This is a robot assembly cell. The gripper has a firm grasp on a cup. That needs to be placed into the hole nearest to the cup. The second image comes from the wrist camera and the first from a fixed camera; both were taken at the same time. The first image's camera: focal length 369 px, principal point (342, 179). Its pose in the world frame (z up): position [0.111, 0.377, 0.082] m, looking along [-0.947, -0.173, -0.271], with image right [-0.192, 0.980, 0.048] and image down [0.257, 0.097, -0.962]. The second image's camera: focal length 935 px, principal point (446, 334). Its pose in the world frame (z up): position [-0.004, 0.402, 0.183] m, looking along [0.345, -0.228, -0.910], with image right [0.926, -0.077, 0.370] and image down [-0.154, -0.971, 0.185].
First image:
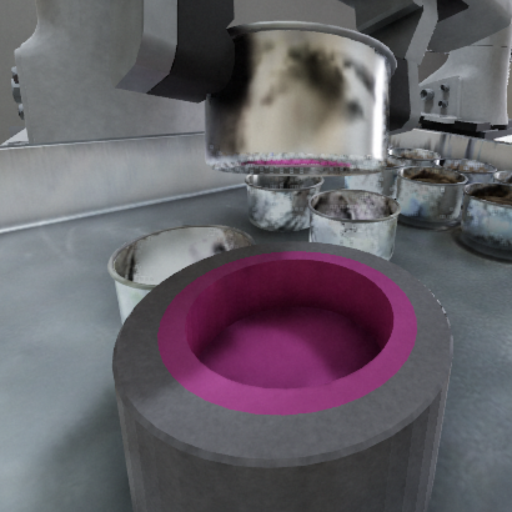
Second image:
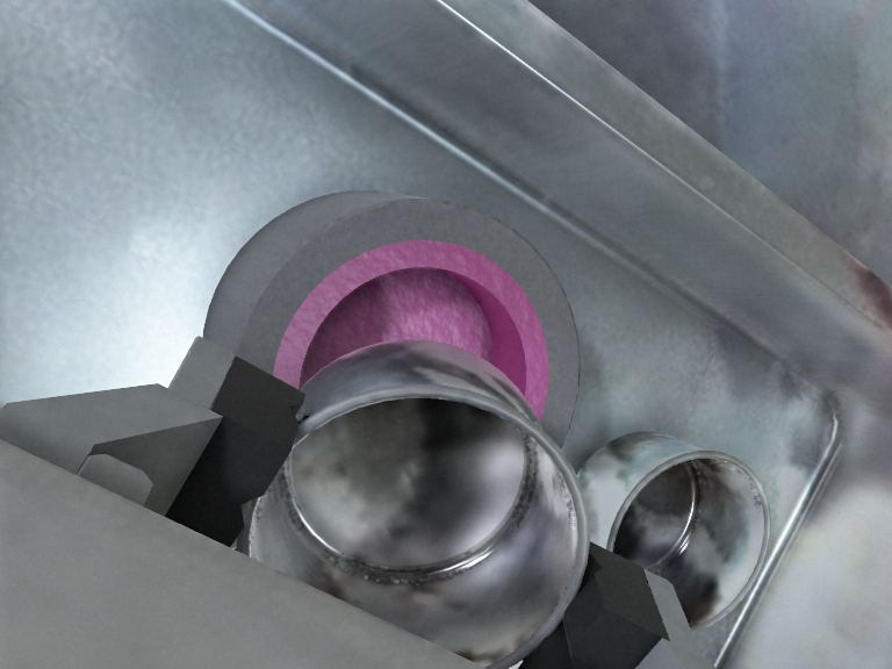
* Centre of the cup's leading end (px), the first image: (298, 171)
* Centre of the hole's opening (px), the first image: (293, 307)
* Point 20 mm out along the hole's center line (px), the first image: (294, 218)
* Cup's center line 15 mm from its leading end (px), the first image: (299, 104)
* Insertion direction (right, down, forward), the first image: [-0.05, 0.96, 0.27]
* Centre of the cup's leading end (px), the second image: (408, 463)
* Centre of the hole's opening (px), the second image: (417, 387)
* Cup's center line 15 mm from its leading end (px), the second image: (412, 514)
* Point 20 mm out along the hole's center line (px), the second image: (462, 418)
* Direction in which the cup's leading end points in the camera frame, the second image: [-0.08, -0.32, 0.95]
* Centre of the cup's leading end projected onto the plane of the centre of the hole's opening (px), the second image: (356, 415)
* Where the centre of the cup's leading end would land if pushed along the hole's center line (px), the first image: (296, 277)
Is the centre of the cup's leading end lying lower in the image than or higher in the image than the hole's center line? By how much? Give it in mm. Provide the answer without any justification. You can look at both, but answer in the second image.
3.8 mm lower
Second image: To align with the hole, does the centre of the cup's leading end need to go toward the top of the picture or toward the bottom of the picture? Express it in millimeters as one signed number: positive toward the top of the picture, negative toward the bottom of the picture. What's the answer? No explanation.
3.8
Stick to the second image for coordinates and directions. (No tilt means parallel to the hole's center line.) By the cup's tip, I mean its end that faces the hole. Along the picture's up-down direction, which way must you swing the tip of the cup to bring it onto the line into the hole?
Downward
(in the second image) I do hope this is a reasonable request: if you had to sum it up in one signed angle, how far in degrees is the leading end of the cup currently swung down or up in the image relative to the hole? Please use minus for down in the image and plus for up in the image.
+7°
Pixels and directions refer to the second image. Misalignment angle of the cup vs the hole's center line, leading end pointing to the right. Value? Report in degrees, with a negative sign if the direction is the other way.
17
